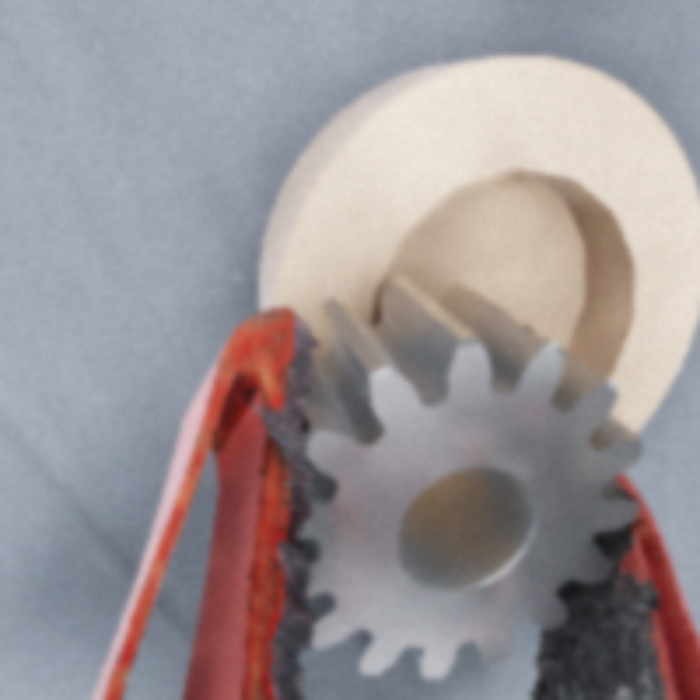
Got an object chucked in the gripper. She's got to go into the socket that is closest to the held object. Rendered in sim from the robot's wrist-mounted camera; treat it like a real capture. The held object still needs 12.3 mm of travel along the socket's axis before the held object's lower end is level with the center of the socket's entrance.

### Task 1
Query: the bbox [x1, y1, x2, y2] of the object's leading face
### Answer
[246, 277, 541, 556]

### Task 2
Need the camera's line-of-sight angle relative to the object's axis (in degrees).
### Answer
30°

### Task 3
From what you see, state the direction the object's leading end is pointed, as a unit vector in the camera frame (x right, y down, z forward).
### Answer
[-0.28, -0.46, 0.84]

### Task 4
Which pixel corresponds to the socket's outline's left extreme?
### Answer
(369, 339)

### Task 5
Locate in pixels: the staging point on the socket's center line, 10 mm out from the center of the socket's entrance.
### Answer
(540, 346)

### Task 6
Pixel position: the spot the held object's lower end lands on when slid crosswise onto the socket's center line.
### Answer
(547, 351)

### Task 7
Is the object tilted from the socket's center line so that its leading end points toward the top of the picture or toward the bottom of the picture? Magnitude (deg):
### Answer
0°

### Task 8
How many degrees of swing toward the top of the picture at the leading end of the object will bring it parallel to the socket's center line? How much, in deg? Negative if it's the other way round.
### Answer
0

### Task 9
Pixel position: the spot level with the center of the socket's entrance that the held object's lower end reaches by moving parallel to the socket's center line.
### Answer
(379, 397)

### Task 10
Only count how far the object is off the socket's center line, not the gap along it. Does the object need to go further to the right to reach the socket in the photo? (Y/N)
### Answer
Y

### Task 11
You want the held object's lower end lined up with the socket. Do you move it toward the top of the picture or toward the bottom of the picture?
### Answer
Up

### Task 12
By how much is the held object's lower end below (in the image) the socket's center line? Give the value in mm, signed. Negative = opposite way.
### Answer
9.2

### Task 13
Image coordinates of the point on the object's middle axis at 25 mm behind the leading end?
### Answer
(468, 531)

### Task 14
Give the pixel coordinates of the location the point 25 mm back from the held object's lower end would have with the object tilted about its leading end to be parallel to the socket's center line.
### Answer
(472, 529)

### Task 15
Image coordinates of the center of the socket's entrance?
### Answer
(509, 325)

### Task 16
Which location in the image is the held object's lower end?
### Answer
(402, 430)

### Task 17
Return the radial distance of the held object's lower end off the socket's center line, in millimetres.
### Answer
23.1 mm
